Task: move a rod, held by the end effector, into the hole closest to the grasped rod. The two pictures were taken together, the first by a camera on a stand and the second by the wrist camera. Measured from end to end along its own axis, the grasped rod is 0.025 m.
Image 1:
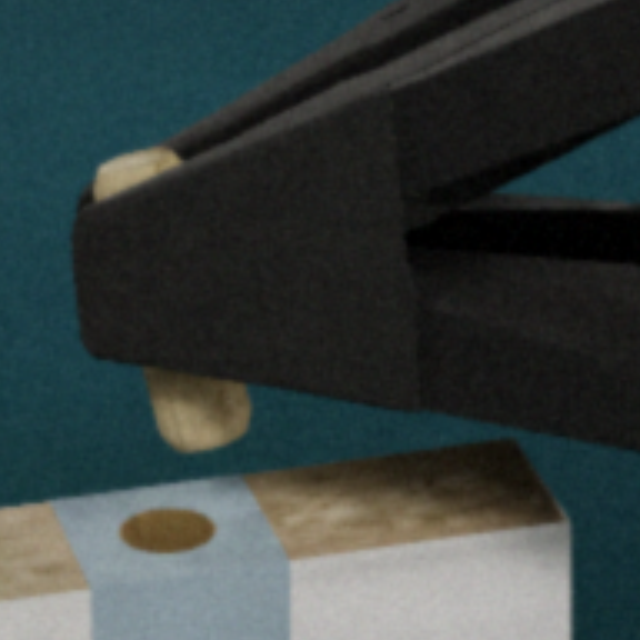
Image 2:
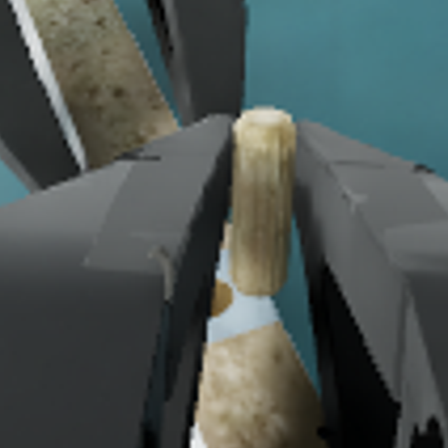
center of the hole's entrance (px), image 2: (205, 298)
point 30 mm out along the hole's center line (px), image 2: (171, 129)
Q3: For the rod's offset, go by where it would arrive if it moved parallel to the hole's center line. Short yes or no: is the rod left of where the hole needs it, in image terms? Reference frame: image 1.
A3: No
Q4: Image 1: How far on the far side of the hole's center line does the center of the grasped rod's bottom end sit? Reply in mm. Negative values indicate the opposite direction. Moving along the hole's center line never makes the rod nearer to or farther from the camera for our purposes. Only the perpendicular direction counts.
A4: 7
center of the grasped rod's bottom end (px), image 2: (257, 285)
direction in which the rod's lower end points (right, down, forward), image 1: [0.27, 0.93, 0.23]
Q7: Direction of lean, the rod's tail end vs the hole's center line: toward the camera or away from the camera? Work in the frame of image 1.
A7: away
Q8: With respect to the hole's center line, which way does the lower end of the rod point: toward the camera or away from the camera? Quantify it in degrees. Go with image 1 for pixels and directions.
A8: toward, 11°
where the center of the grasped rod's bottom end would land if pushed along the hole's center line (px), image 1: (212, 487)
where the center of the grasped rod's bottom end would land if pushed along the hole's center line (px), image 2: (261, 309)
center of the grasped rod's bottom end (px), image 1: (210, 437)
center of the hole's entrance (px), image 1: (167, 530)
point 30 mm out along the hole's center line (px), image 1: (150, 205)
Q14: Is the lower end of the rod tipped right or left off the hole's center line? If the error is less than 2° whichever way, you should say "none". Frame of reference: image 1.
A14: right
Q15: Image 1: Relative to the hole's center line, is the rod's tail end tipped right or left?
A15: left
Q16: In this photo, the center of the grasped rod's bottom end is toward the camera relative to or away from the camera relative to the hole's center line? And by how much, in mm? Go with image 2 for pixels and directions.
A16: toward, 4 mm
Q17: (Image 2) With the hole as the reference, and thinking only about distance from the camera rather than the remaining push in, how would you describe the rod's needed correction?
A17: Further from the camera
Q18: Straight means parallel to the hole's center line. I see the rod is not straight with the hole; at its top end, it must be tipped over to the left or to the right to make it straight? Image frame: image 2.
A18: It must be tipped to the left.
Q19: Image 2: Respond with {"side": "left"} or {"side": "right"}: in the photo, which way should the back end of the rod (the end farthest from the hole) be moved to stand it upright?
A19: {"side": "left"}
